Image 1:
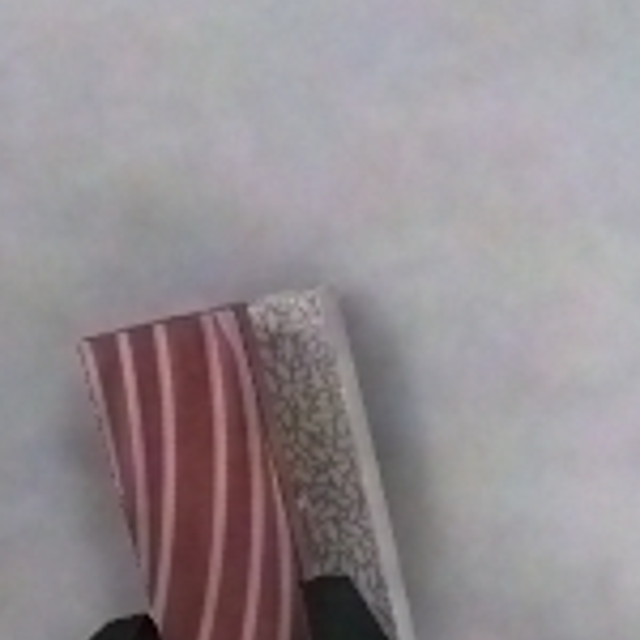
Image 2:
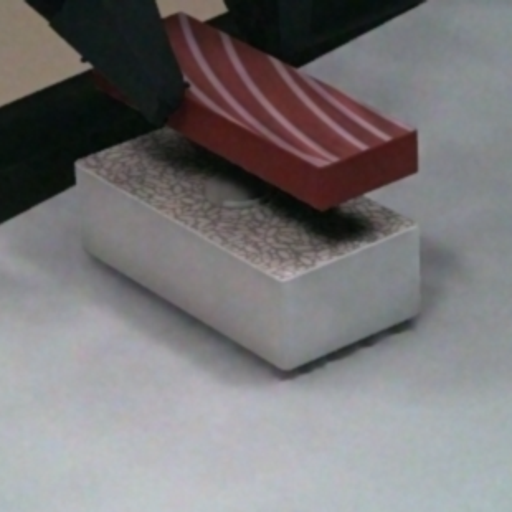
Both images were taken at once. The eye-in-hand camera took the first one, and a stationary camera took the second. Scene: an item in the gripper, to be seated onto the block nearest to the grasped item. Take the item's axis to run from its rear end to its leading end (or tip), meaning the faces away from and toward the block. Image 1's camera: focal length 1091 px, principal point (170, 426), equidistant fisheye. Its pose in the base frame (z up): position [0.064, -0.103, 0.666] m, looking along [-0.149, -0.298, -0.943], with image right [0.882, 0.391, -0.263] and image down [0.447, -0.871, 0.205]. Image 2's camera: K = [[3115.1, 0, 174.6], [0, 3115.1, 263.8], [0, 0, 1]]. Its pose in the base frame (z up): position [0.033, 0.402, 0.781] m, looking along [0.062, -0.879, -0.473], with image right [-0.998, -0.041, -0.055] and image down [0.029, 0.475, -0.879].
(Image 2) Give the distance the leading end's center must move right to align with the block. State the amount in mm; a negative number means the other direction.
-2.6
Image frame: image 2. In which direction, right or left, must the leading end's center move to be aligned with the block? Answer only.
Left
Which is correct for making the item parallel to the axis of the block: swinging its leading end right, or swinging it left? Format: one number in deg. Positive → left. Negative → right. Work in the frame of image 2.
0
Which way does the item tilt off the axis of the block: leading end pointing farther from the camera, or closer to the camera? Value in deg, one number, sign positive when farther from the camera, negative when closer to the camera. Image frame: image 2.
1
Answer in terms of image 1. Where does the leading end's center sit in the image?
(231, 549)
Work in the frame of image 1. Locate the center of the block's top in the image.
(266, 521)
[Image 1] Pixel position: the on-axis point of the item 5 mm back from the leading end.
(225, 558)
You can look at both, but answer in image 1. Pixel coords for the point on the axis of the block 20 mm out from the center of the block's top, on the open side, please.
(242, 559)
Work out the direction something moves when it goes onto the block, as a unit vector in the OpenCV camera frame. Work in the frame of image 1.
[0.26, -0.20, 0.94]
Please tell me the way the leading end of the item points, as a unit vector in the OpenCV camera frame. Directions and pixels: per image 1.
[0.25, -0.19, 0.95]
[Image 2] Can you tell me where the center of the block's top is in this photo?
(240, 185)
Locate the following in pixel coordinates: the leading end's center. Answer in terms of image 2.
(250, 128)
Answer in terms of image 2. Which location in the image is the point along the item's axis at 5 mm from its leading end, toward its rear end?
(249, 106)
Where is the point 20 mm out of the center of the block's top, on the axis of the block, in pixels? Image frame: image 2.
(235, 96)
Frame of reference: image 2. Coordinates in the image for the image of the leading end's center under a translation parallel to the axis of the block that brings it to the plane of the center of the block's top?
(252, 178)
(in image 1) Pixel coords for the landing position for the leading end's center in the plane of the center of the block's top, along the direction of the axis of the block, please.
(246, 527)
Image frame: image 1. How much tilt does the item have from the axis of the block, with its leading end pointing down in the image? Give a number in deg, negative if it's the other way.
1
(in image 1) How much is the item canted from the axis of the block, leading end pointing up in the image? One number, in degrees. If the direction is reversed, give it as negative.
-1
